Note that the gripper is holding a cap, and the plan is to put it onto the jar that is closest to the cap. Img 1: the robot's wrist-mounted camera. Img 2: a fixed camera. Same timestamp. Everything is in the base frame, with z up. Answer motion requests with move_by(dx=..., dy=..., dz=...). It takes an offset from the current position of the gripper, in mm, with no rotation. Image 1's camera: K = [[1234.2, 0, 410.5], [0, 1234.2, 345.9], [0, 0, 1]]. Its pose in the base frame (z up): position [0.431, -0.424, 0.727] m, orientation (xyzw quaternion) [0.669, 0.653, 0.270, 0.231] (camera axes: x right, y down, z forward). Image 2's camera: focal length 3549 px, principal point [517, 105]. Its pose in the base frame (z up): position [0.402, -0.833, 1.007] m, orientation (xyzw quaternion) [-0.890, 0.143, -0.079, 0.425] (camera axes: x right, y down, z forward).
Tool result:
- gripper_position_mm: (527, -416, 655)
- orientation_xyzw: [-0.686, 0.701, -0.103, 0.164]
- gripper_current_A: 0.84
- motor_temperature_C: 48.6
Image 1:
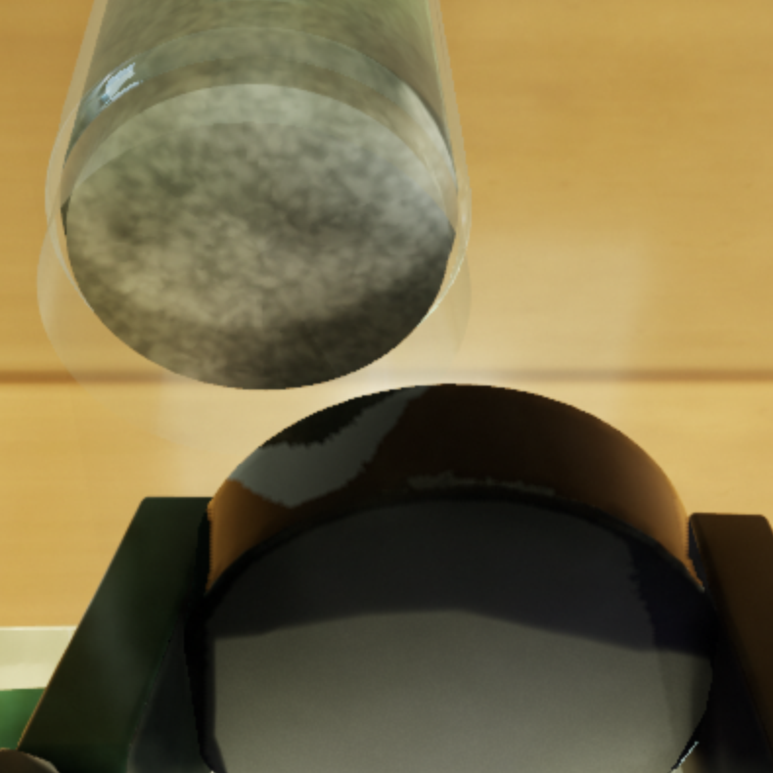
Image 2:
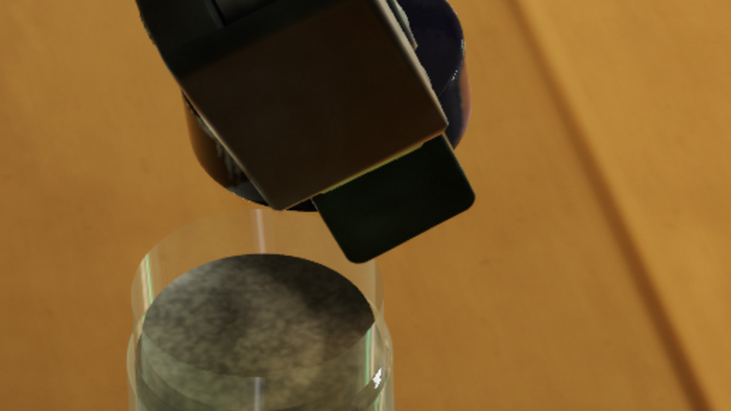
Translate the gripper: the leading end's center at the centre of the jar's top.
move_by(dx=-17, dy=-16, dz=-28)

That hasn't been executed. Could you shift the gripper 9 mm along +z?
move_by(dx=0, dy=0, dz=9)
